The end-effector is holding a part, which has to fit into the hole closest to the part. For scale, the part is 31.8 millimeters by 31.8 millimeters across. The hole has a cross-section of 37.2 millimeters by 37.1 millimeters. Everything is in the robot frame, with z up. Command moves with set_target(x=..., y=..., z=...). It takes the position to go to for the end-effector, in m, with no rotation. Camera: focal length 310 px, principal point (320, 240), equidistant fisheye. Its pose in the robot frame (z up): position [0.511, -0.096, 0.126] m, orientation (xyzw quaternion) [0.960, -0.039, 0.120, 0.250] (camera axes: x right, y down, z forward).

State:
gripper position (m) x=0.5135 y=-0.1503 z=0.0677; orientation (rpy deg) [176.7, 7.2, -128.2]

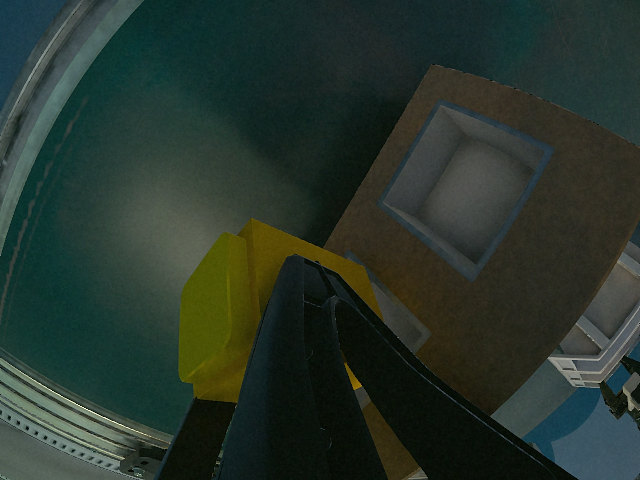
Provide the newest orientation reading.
[176.7, 7.2, -128.2]

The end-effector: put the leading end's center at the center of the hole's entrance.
set_target(x=0.5193, y=-0.1575, z=0.0606)

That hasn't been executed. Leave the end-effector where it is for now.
set_target(x=0.5135, y=-0.1503, z=0.0677)
